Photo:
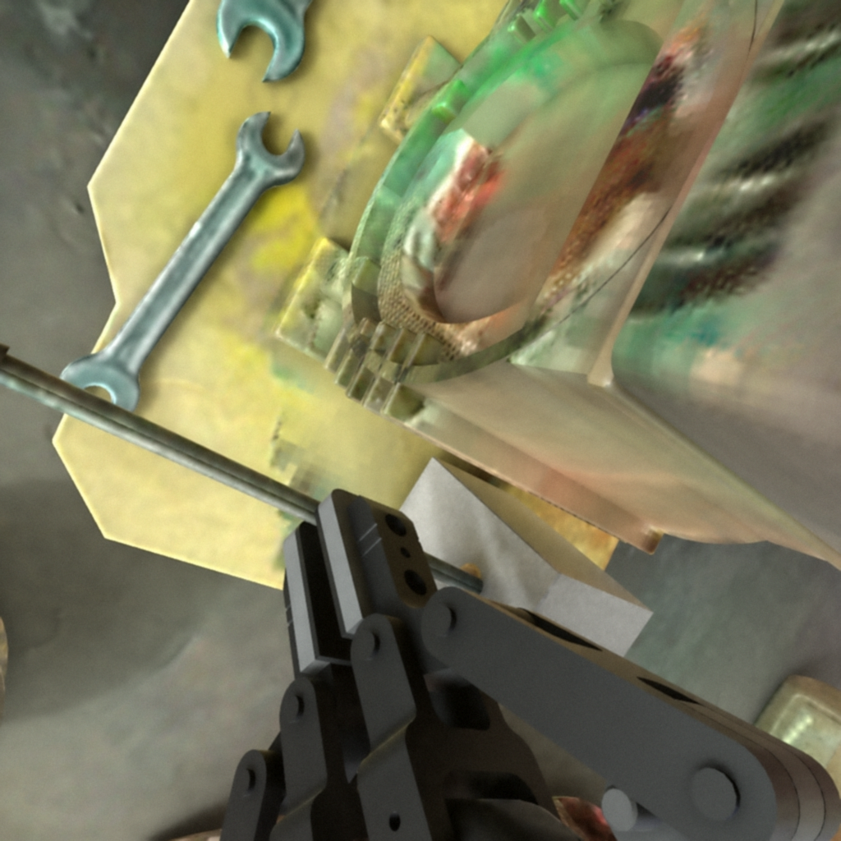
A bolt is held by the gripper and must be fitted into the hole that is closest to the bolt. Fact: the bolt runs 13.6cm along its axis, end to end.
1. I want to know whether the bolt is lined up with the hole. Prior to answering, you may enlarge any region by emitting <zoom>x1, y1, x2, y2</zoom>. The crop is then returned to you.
<zoom>410, 530, 530, 650</zoom>
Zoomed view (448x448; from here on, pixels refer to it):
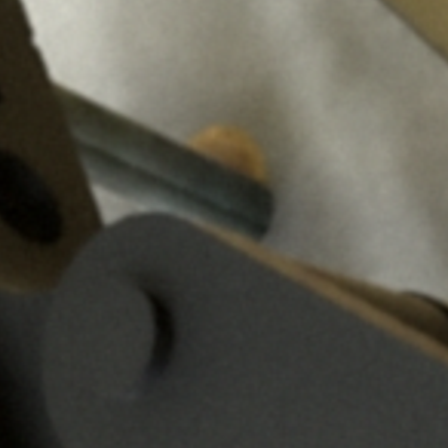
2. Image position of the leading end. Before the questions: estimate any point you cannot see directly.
(247, 215)
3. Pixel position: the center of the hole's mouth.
(210, 201)
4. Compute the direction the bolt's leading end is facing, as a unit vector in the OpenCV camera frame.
[0.72, 0.45, 0.53]
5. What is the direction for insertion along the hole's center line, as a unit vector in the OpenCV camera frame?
[0.74, 0.39, 0.54]
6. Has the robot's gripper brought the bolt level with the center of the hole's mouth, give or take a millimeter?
yes
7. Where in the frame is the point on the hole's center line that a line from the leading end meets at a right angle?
(209, 200)
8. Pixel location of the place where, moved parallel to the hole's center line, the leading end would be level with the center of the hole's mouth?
(249, 216)
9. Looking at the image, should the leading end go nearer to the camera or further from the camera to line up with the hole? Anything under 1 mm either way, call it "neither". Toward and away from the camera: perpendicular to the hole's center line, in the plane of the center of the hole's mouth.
further
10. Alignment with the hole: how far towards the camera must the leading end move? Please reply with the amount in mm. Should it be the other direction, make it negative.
-4.8
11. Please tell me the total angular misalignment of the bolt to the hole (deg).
4°
